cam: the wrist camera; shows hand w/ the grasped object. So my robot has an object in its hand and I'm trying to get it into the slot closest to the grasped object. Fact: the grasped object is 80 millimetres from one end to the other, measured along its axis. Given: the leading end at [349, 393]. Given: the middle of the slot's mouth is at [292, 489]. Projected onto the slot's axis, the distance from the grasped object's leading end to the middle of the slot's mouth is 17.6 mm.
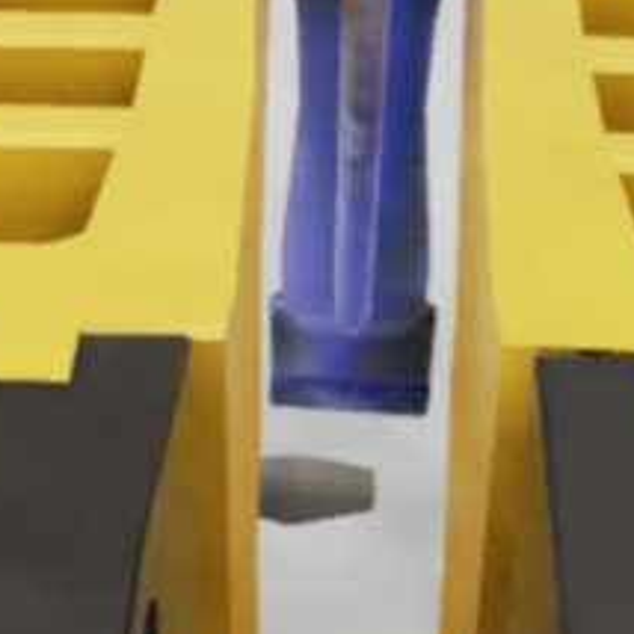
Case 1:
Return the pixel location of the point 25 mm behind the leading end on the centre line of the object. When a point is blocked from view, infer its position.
[356, 231]
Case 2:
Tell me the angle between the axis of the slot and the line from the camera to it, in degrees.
31
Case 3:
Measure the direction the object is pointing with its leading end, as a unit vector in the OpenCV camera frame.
[0.00, 0.53, 0.85]
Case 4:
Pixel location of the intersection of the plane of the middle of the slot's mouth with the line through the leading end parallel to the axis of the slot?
[348, 521]
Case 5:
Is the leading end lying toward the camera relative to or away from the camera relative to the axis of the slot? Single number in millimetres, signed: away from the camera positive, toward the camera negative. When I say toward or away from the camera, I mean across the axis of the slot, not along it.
-2.8
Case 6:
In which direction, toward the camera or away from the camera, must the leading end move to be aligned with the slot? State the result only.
Away
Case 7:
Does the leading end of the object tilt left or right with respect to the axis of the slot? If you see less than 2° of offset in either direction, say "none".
none
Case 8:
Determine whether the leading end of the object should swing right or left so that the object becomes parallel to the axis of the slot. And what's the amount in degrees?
1° right
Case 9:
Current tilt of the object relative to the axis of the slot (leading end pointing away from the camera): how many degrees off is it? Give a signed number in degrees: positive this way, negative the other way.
+9
